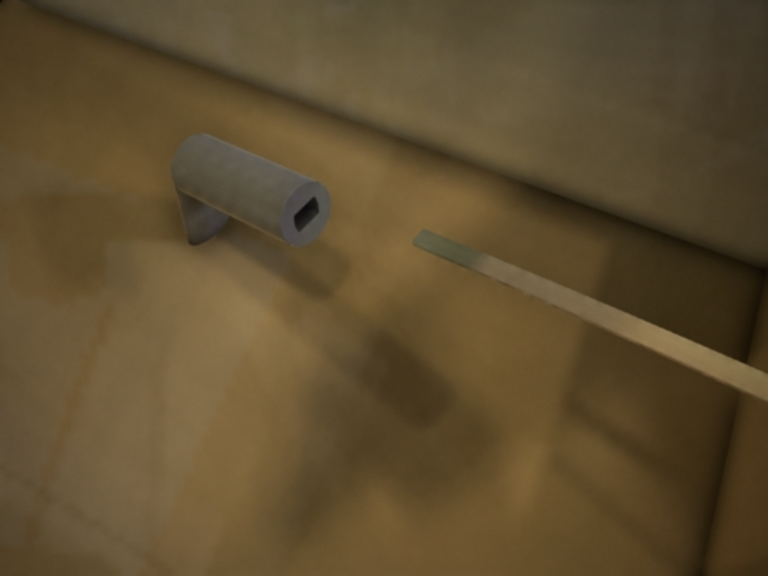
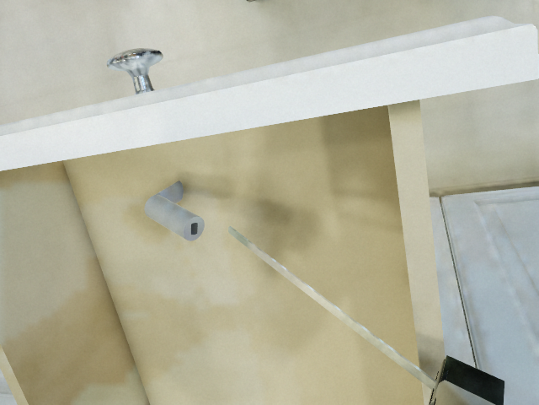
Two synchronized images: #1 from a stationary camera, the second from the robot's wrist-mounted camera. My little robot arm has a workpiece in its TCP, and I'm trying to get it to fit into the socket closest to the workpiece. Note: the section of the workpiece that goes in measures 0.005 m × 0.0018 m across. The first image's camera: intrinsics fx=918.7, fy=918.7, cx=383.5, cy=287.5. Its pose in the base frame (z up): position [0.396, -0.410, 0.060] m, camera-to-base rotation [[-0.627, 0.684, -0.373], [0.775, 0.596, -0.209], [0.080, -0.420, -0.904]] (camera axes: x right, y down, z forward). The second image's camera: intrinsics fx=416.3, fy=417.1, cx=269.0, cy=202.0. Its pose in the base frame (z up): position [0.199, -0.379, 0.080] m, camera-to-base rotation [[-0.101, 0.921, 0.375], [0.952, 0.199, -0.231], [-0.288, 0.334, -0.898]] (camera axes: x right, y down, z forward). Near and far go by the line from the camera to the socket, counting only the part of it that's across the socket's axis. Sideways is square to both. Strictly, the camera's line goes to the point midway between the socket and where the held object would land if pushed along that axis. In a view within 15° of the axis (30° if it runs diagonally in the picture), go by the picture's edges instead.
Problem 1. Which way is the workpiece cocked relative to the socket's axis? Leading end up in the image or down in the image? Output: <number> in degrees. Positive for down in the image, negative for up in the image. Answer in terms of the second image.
-7.1
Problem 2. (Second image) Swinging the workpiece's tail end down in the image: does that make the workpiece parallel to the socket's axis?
No
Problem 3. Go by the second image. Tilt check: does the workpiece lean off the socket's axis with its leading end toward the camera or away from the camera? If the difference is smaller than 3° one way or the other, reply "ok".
ok
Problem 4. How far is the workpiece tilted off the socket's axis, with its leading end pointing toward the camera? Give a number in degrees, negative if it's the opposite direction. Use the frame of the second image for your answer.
-2.1
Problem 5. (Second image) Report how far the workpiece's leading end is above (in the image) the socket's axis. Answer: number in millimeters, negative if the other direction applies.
9.7
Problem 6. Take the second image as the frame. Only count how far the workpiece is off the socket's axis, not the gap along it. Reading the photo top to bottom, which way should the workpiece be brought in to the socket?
Toward the bottom
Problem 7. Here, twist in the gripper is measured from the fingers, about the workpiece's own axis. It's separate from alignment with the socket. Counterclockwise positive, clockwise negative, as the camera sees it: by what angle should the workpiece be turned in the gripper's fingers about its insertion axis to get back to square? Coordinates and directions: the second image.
-6.6°
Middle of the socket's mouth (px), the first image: (306, 214)
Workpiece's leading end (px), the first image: (418, 236)
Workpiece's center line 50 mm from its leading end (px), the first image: (596, 318)
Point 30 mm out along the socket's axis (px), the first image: (401, 258)
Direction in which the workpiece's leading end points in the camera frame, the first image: [-0.66, -0.35, 0.67]
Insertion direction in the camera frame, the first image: [-0.74, -0.36, 0.57]
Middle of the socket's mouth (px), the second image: (194, 228)
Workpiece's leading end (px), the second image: (229, 229)
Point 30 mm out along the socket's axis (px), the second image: (227, 247)
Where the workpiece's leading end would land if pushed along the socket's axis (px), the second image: (199, 213)
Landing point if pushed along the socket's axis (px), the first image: (336, 201)
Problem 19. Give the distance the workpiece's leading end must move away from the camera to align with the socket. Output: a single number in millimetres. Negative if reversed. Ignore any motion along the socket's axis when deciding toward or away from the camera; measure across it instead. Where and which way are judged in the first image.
-8.0
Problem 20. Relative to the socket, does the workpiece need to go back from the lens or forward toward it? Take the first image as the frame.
Forward toward the lens, 8.0 mm.
